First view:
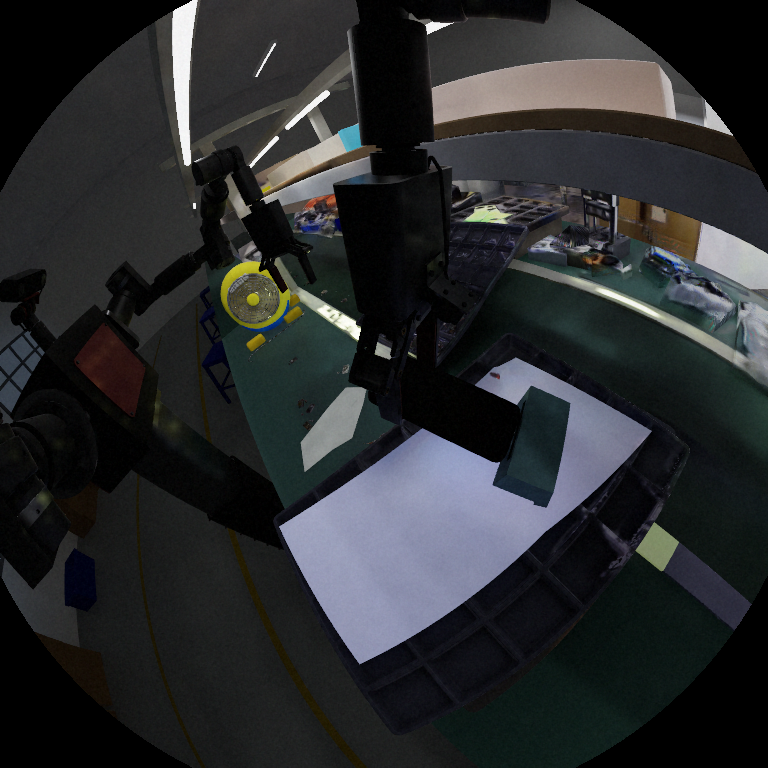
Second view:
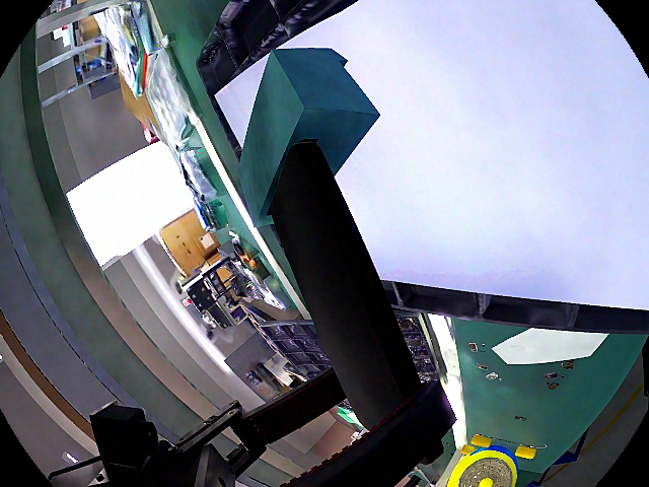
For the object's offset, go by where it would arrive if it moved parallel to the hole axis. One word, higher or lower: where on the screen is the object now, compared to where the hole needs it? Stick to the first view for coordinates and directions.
lower

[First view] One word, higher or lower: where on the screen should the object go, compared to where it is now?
higher

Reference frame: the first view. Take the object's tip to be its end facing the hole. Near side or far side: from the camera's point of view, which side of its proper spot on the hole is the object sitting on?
Near side

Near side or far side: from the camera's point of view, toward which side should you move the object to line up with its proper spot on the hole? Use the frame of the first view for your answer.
Far side

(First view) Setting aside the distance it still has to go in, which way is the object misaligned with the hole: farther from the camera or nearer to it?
Nearer

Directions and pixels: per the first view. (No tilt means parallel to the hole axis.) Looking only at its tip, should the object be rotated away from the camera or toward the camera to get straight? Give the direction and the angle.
Away from the camera, 4°

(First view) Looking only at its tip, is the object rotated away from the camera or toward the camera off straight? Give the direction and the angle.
Toward the camera, 4°

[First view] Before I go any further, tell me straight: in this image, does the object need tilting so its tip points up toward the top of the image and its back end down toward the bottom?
Yes

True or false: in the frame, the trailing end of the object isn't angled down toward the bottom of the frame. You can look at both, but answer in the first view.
True

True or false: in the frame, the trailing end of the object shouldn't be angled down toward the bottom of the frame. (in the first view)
False
